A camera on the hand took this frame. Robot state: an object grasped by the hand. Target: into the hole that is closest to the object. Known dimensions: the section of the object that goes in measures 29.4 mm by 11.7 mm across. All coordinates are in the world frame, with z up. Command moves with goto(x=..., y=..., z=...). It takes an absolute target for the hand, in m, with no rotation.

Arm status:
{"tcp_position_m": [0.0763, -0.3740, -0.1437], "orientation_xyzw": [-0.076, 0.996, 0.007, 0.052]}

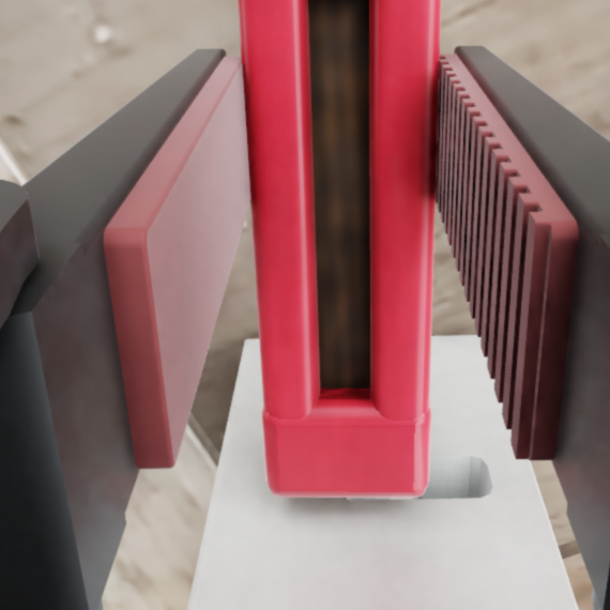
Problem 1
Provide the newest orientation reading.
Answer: [-0.076, 0.996, 0.007, 0.052]
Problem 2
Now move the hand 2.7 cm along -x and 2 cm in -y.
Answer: goto(x=0.0493, y=-0.3940, z=-0.1437)
